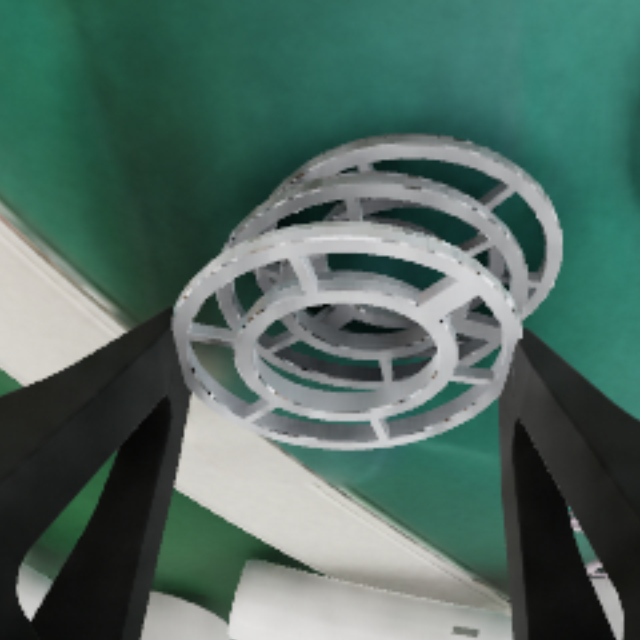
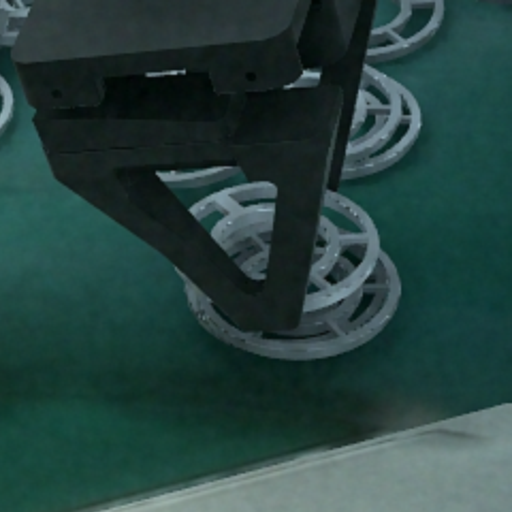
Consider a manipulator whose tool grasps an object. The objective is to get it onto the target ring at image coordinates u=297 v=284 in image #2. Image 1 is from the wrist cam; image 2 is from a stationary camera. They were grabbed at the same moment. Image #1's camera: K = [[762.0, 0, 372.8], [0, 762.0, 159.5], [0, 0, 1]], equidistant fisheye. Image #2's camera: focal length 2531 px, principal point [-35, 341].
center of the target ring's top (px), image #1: [372, 302]
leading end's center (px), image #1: [346, 340]
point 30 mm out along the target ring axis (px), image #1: [370, 460]
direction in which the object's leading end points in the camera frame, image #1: [-0.02, -0.63, 0.78]
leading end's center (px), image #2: [274, 254]
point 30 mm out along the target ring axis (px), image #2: [297, 191]
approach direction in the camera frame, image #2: [0.08, 0.76, 0.64]
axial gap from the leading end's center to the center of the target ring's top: 12 mm
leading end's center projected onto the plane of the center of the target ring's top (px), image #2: [274, 291]
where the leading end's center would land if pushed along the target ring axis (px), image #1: [348, 281]
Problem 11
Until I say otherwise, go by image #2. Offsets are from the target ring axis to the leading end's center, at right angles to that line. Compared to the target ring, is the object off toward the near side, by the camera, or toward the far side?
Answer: Toward the near side, 3 mm.
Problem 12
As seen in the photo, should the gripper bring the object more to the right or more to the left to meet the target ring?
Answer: It should bring it more to the right.
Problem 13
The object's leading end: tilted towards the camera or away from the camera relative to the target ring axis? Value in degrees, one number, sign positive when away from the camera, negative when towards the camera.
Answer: -1.3
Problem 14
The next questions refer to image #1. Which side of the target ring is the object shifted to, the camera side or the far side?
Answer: The camera side, 5 mm.
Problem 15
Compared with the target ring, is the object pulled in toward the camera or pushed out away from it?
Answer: Pulled in
